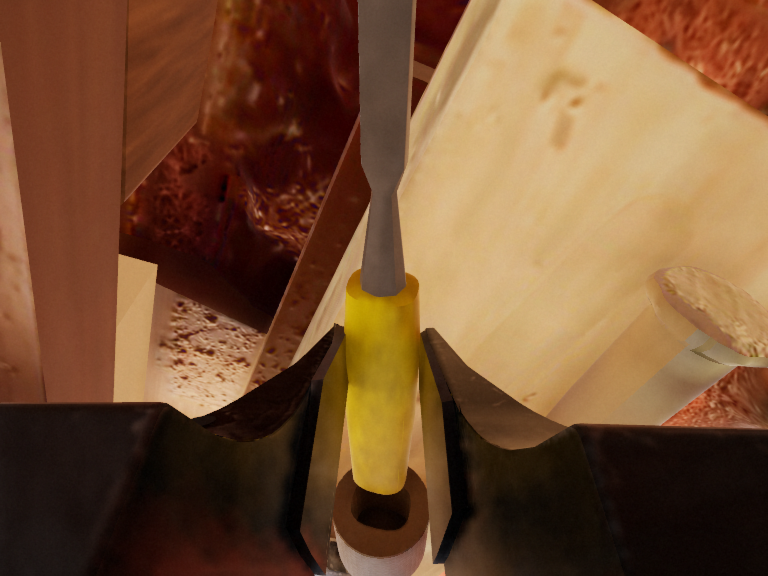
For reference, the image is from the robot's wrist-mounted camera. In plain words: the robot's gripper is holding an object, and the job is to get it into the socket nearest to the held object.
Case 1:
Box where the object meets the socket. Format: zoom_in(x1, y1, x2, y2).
zoom_in(300, 346, 530, 576)
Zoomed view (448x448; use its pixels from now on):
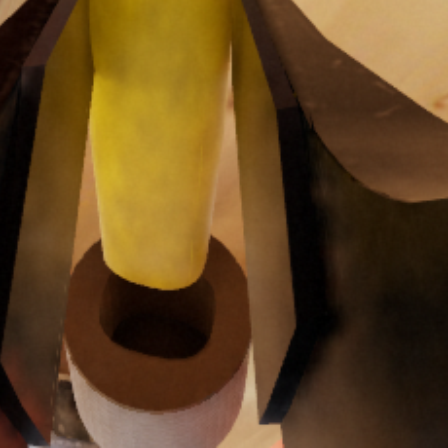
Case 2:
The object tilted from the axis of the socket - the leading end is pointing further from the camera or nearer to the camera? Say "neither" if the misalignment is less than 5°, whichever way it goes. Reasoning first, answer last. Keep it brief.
If it were straight, the object would be seen about 27° from end-on
It's seen about 26° from end-on
Its tail end leans 27 - 26 = 1° nearer to the camera, so its leading end points further from the camera
Answer: neither
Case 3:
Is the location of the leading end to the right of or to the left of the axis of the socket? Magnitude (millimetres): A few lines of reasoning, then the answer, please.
Leading end at (155, 258), socket at (157, 306)
Gap along the axis ≈ 9.9 mm
Pushed straight in, it lands at (156, 279)
Its miss has a component of 1.0 px to the left
Scale that way ≈ 4.34 px/mm
Offset = 1.0 / 4.34 = 0.2 mm
Answer: 0.2 mm left
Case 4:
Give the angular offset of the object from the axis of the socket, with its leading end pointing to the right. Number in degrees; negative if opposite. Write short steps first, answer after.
Leading end at (155, 258)
50 mm back along its center line: (157, 130)
If it were straight, that would be at (152, 129)
The difference has a component of 4.8 px to the right
At about 5.3 px/mm, that's 4.8 / 5.3 = 0.9 mm
Its tail end leans asin(0.9 / 50) = 1° that way, so its leading end points to the left
Answer: -1
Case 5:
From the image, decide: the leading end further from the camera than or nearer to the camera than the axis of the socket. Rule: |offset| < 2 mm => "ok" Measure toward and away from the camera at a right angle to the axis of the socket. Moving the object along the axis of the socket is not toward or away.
Further
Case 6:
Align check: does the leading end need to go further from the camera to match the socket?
No
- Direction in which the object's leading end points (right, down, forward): [-0.01, 0.76, 0.65]
